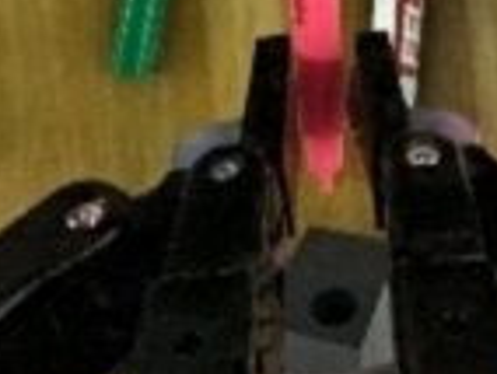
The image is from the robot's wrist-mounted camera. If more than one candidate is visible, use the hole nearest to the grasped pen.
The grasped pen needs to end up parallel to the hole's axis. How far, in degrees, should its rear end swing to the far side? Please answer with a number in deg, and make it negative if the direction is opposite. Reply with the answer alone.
+9

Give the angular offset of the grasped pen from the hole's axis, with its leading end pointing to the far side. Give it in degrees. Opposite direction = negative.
+9

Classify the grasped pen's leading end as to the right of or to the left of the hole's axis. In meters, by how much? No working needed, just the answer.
Right, 0.0003 m

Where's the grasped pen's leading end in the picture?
(327, 191)

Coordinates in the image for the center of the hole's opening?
(334, 306)

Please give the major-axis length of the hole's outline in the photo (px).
48 px

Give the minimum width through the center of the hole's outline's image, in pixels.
37 px

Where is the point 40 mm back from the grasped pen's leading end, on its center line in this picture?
(317, 52)

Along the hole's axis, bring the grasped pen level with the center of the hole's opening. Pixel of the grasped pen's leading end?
(335, 306)

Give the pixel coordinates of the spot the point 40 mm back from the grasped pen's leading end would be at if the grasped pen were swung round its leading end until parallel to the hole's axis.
(317, 39)
